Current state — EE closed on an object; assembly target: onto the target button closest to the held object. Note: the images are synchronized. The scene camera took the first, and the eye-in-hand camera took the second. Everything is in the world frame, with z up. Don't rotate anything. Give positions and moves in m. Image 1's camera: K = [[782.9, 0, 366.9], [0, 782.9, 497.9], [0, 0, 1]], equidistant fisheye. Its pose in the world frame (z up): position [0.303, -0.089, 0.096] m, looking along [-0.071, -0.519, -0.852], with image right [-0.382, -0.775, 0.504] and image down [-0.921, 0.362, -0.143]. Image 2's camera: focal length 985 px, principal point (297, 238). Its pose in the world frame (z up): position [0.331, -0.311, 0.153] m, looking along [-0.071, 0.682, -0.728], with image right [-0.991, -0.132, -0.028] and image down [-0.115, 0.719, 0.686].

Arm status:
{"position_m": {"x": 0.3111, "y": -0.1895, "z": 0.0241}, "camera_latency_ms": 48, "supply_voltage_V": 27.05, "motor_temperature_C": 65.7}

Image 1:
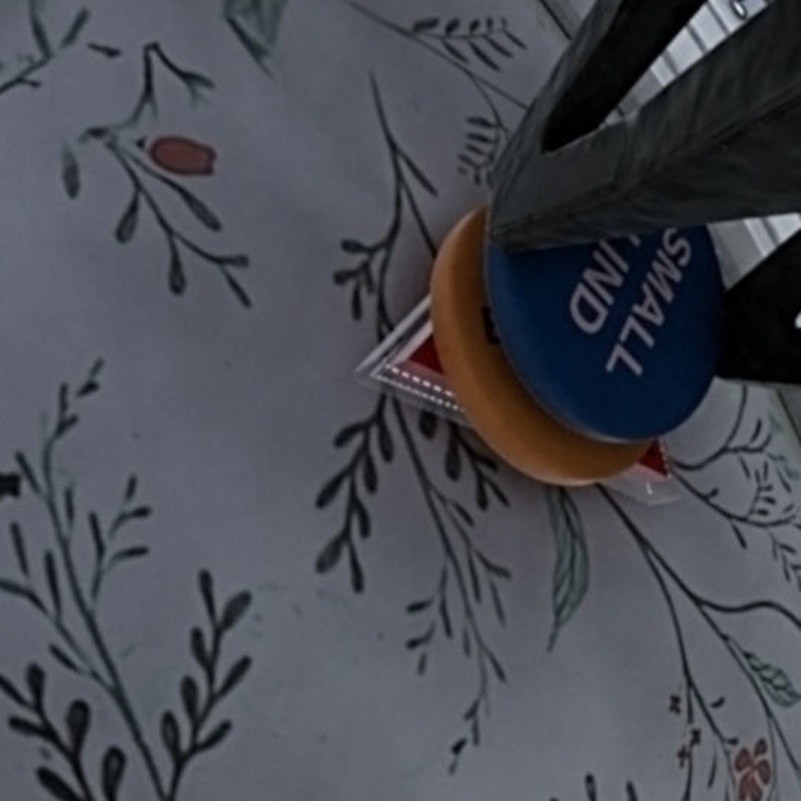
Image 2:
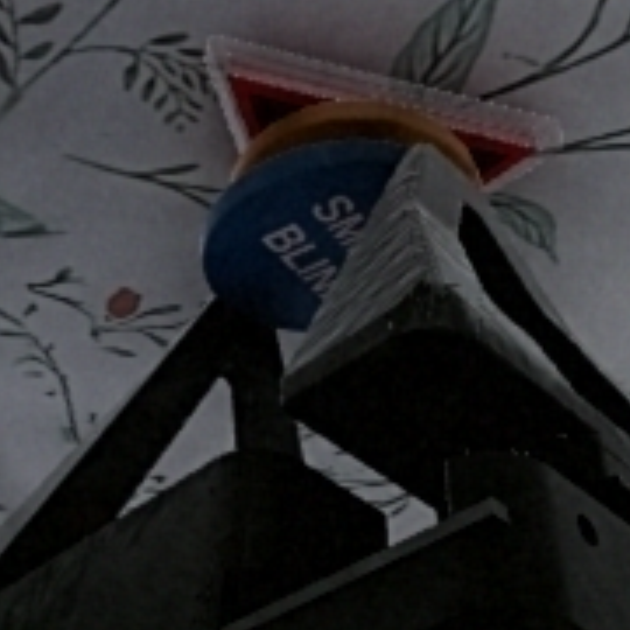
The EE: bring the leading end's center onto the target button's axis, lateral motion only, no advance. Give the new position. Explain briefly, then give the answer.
Now at {"x": 0.3111, "y": -0.1895, "z": 0.0241}
Move by {"x": -0.0043, "y": 0.0033, "z": 0.0000}
x: 0.3111 - 0.0043 = 0.3068
y: -0.1895 + 0.0033 = -0.1862
z: 0.0241 + 0.0000 = 0.0241
Final answer: {"x": 0.3068, "y": -0.1862, "z": 0.0241}

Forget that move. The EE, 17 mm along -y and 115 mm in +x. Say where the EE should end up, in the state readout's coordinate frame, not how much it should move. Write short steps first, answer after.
Now at {"x": 0.3111, "y": -0.1895, "z": 0.0241}
Move by {"x": 0.1150, "y": -0.0170, "z": 0.0000}
x: 0.3111 + 0.1150 = 0.4261
y: -0.1895 - 0.0170 = -0.2065
z: 0.0241 + 0.0000 = 0.0241
Final answer: {"x": 0.4261, "y": -0.2065, "z": 0.0241}
